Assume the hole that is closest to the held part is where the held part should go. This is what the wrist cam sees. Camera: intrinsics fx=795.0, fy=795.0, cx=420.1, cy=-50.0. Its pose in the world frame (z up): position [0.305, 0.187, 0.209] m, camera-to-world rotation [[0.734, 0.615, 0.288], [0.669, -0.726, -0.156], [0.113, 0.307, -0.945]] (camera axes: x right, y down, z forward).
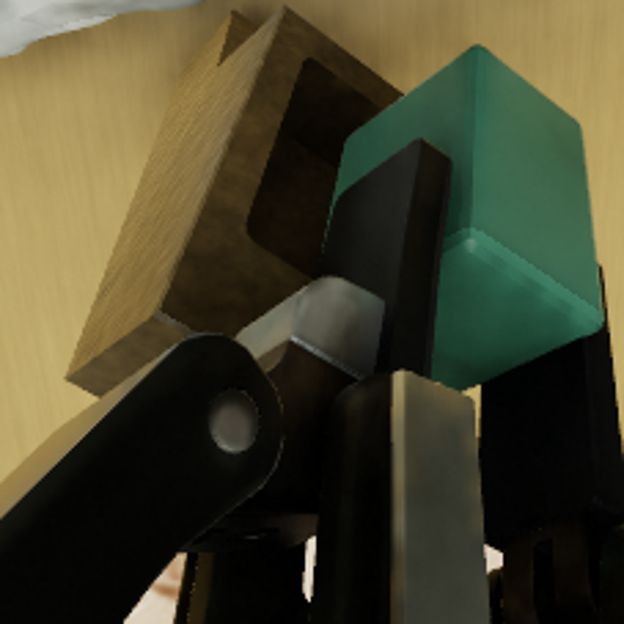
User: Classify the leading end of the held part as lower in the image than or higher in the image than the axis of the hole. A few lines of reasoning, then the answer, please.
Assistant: Leading end at (383, 262), hole at (346, 179)
Gap along the axis ≈ 1.7 mm
Pushed straight in, it lands at (377, 265)
Its miss has a component of 89.4 px down in the image
Scale that way ≈ 5.48 px/mm
Offset = 89.4 / 5.48 = 16.3 mm
Answer: lower
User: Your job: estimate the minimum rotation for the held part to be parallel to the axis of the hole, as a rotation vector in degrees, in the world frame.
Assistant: [0, 0, 1]
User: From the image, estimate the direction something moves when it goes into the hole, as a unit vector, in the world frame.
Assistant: [0.00, -0.94, -0.33]
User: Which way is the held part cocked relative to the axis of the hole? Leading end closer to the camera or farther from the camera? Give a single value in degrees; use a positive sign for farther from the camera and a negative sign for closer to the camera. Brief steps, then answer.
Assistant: If it were straight, the held part would be seen about 48° from end-on
It's seen about 48° from end-on
Its tail end leans 48 - 48 = 0°
Answer: 0
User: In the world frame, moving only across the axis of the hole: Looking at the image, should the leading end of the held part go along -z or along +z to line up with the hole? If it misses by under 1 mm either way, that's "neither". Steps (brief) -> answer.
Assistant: Move down in the image ≈ -16.3 mm, along [0.83, -0.19, 0.53]
Move farther from the camera ≈ 4.7 mm, along [0.56, 0.27, -0.78]
z: -16.3 × 0.53 + 4.7 × -0.78 = -12.3 mm
Answer: -z
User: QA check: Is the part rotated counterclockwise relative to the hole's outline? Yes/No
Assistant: Yes
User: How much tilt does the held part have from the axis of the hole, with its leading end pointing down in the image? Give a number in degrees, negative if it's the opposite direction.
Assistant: -1
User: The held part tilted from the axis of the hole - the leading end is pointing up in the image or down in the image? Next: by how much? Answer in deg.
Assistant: 1° up
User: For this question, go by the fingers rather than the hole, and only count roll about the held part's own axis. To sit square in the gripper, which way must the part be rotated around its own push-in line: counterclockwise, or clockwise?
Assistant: It must be rotated clockwise, by 2 degrees.
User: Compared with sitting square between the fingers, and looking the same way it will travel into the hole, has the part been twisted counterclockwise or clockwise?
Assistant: counterclockwise
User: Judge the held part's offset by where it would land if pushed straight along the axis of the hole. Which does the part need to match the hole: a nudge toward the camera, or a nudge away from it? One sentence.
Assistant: It needs a nudge away from the camera.
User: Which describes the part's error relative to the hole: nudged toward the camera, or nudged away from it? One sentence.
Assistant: It's nudged toward the camera.
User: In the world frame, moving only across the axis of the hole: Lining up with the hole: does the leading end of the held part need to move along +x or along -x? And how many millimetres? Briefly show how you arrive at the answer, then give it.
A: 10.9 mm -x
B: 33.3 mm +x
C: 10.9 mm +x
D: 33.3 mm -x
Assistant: Move down in the image ≈ -16.3 mm, along [0.83, -0.19, 0.53]
Move farther from the camera ≈ 4.7 mm, along [0.56, 0.27, -0.78]
x: -16.3 × 0.83 + 4.7 × 0.56 = -10.9 mm
Answer: A
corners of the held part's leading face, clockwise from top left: (342, 137), (446, 207), (432, 409), (299, 335)
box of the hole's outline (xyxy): [241, 52, 422, 331]
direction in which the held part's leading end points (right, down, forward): [-0.68, 0.57, 0.46]
